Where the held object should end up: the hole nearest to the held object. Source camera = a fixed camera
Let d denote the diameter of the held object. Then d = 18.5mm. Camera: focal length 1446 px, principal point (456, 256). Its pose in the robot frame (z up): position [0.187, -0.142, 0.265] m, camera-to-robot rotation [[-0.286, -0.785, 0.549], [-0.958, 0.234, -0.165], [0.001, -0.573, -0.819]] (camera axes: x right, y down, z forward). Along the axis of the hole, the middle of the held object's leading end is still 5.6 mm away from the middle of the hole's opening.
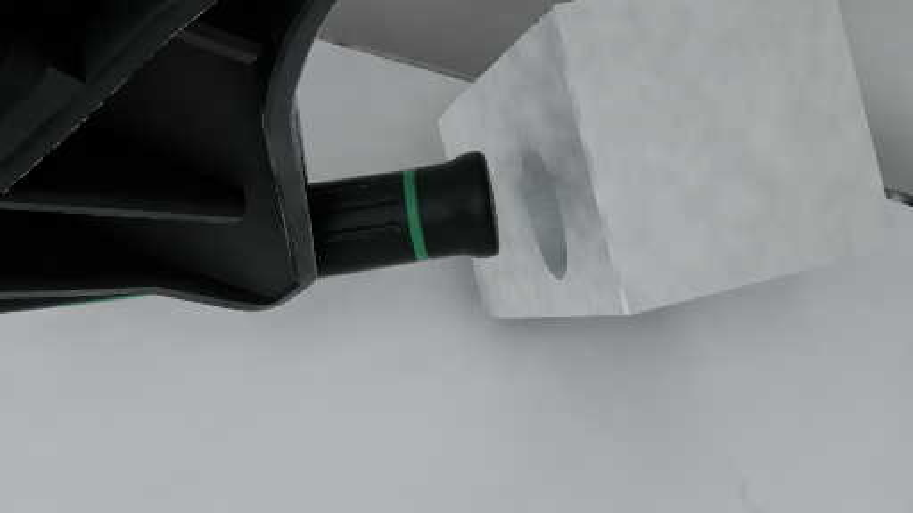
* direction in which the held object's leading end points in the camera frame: [0.99, -0.15, -0.07]
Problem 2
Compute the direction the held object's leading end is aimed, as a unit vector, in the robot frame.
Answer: [-0.20, -0.97, 0.14]
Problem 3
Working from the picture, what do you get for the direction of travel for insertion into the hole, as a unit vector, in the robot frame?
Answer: [0.00, -1.00, 0.00]
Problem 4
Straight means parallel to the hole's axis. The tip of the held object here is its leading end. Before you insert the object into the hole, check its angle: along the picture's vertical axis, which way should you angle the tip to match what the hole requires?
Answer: Up
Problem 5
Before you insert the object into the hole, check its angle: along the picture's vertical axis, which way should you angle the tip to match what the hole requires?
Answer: Up
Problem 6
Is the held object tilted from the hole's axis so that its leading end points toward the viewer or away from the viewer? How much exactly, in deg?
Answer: toward, 13.4°
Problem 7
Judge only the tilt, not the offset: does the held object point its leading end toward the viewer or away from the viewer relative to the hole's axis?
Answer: toward
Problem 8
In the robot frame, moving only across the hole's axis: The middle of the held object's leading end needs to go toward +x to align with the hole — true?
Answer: no
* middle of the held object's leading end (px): (494, 202)
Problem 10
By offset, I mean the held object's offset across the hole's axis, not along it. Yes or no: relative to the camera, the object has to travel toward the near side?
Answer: Yes
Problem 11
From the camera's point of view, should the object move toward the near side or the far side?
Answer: Toward the near side.
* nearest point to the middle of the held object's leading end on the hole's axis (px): (512, 221)
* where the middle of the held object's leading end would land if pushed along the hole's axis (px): (525, 195)
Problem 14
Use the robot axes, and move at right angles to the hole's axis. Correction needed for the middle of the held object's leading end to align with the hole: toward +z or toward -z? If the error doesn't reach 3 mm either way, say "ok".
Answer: +z
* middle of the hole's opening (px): (544, 213)
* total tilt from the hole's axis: 14.1°
